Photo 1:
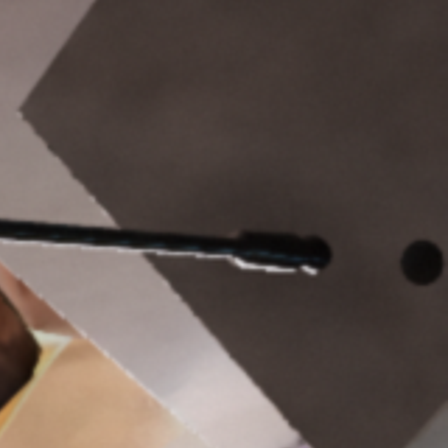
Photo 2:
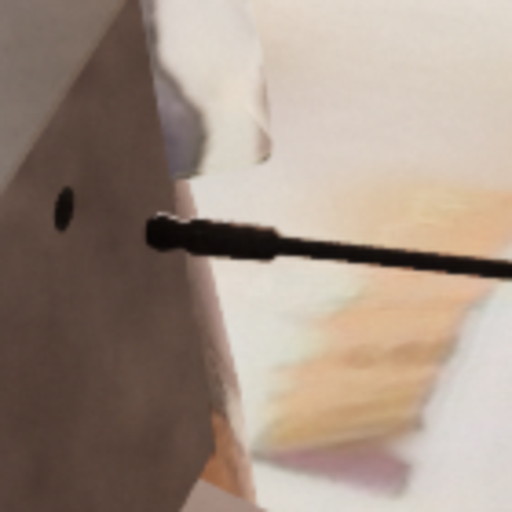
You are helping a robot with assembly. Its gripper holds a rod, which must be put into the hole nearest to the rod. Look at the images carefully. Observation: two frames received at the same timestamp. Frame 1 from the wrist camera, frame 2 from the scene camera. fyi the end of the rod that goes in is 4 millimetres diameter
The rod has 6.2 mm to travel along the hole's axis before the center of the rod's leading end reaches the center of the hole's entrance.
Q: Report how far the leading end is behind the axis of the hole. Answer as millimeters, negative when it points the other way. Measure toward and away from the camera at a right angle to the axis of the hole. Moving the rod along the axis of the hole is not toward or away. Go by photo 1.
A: +7
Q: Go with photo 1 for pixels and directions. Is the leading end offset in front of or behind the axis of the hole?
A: Behind
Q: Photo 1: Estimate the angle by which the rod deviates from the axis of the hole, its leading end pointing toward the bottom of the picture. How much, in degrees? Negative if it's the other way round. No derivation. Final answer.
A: -3
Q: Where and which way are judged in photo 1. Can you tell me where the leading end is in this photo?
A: [321, 254]
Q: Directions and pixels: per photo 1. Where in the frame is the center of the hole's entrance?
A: [422, 262]
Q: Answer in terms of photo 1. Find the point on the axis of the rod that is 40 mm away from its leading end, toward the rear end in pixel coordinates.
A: [56, 234]
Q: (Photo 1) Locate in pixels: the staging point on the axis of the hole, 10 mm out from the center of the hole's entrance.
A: [363, 252]
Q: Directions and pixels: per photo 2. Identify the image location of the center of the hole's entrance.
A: [64, 209]
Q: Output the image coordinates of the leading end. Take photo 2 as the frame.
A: [147, 230]
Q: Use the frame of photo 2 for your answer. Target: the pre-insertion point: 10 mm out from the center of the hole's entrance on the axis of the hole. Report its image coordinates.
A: [156, 225]
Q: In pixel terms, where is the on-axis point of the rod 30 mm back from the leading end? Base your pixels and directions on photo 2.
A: [430, 262]
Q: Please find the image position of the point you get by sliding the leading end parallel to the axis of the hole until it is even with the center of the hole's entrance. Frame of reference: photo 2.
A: [90, 221]
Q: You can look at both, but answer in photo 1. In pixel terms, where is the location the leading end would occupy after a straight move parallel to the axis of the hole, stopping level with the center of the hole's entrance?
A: [357, 260]
